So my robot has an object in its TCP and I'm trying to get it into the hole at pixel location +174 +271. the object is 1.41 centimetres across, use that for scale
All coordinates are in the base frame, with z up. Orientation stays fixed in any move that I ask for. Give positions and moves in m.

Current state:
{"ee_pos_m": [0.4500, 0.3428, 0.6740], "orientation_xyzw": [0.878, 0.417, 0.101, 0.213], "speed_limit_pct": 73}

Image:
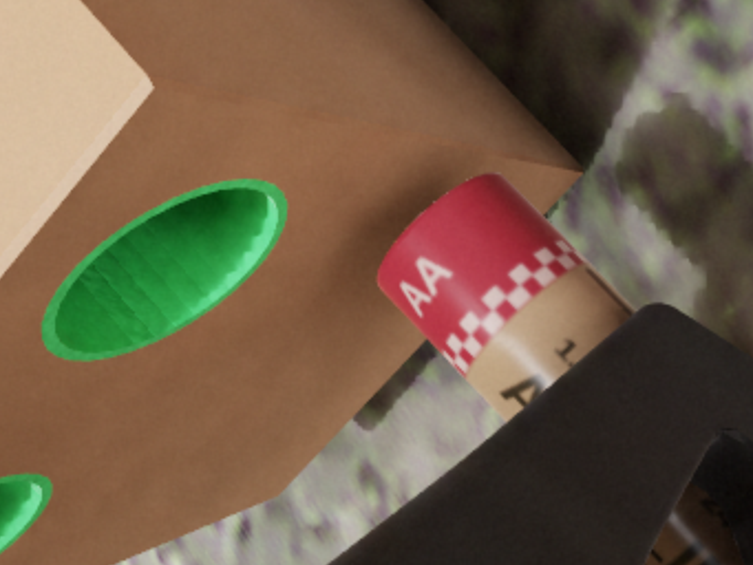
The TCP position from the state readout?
[0.4500, 0.3428, 0.6740]
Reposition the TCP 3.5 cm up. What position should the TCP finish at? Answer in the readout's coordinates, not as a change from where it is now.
[0.4500, 0.3428, 0.7090]
